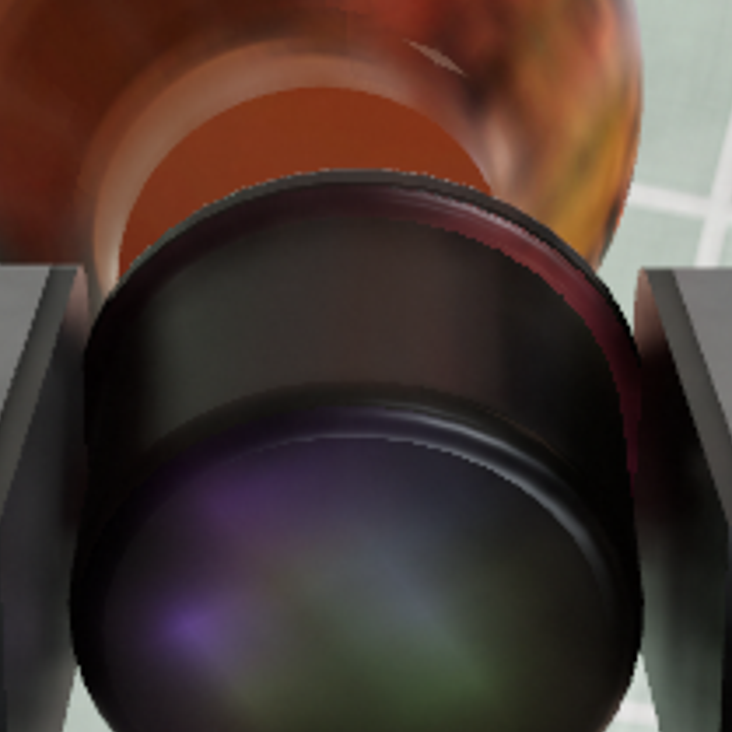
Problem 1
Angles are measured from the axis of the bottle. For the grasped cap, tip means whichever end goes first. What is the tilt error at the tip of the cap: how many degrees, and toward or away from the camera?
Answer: 8° toward the camera

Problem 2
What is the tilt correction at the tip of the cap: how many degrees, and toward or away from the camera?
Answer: 8° away from the camera

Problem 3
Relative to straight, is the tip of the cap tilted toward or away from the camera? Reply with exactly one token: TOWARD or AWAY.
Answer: TOWARD

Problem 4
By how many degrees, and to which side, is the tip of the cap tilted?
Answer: 11° to the right

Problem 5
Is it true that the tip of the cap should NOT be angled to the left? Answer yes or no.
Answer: no
